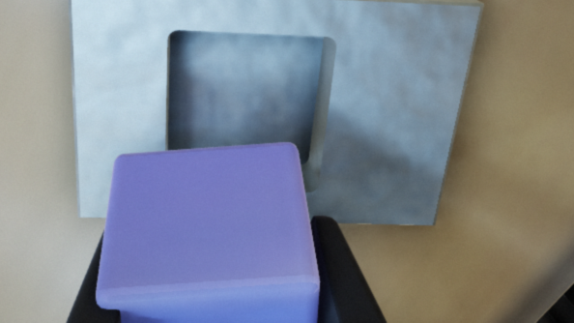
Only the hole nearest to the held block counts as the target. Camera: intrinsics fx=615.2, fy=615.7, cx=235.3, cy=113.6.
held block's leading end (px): x=212, y=204
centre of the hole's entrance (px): x=247, y=116
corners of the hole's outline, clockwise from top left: x=167, y=29, x=337, y=37, x=317, y=193, x=164, y=188
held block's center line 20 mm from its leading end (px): x=215, y=311
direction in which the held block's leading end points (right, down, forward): [-0.04, -0.68, 0.73]
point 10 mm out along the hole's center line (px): x=251, y=139
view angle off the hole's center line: 24°
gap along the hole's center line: 13.7 mm
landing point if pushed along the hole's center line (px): x=211, y=166

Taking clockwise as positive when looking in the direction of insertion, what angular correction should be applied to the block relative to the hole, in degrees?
8°

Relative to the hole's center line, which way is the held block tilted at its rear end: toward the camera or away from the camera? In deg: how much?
away, 19°

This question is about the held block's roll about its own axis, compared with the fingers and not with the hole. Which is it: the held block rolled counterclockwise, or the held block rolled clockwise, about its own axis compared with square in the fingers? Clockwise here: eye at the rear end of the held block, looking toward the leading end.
counterclockwise

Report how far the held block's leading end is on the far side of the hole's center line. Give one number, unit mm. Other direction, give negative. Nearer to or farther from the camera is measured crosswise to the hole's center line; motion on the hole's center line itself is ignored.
9.7

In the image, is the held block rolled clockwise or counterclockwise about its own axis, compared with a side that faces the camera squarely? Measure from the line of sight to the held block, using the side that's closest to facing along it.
counterclockwise
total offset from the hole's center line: 12.4 mm
